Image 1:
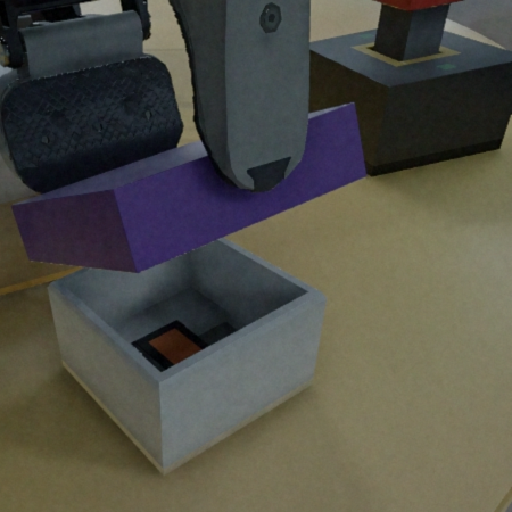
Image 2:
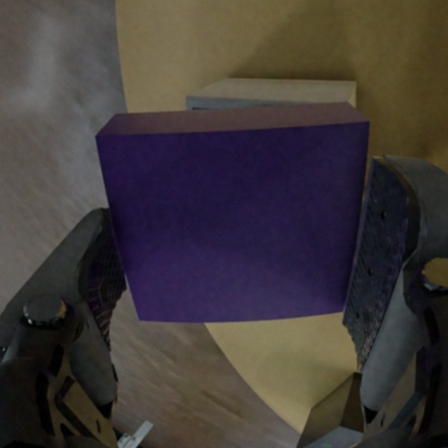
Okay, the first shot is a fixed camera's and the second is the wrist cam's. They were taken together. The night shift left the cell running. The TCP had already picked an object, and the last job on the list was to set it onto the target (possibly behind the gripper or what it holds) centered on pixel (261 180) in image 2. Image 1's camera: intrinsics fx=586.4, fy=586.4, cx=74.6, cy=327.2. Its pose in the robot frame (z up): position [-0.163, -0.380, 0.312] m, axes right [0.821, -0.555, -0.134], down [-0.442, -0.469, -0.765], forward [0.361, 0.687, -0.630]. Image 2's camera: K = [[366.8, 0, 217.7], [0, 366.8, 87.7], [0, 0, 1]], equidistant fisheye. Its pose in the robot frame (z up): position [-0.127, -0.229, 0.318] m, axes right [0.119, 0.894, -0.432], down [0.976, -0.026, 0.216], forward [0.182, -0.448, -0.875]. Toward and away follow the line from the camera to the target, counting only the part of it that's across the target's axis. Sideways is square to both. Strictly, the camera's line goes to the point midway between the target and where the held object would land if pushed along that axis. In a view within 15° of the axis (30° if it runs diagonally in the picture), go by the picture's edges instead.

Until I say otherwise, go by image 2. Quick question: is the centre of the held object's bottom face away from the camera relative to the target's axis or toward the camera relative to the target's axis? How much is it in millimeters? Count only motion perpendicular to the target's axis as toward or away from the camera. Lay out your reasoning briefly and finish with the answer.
Image 2: leading end at (236, 210), target at (261, 180)
Image 1: leading end at (177, 224), target at (177, 287)
Let g be the gap along the axis, d the offset away from image 2's camera, and s the offset to the right in image 2
s ≈ -0.2 mm
In image 2 it looks 11.9 mm out along the axis: 0.55 g + 0.84 d = 11.9
In image 1 it looks 17.0 mm out along the axis: 0.81 g + 0.03 d + 0.59 s = 17.0
Solving: g = 21.1 mm, d = 0.3 mm
So: Away, 0.3 mm
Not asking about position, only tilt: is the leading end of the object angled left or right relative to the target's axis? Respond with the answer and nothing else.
Left
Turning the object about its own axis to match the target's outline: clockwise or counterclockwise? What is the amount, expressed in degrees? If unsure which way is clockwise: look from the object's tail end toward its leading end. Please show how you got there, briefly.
Across its leading end, its midline runs from (131, 212) to (341, 202)
Matched to the target, that would run from (131, 213) to (341, 200)
So it's rolled about 1° clockwise
So: Counterclockwise, 1°
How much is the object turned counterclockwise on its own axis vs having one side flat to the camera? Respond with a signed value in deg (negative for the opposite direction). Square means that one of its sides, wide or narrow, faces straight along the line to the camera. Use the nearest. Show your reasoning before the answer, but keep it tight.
Across its leading end, its midline runs from (131, 212) to (341, 202)
Square to the camera, that would run from (131, 211) to (341, 202)
So it's rolled about 1° counterclockwise
So: 1
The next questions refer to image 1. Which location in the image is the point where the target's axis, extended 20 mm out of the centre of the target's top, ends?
(176, 227)
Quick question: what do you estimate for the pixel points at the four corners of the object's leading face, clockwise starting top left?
(29, 261), (202, 194), (367, 176), (137, 274)
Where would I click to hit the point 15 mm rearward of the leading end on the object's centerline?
(163, 169)
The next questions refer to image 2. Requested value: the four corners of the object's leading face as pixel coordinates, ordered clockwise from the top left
(114, 113), (348, 101), (332, 277), (147, 285)
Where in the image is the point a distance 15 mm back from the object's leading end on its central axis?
(237, 239)
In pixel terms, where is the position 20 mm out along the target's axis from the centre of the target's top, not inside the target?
(239, 208)
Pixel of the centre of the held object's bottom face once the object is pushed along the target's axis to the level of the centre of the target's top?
(259, 180)
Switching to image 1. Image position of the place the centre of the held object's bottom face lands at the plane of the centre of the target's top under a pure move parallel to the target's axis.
(179, 287)
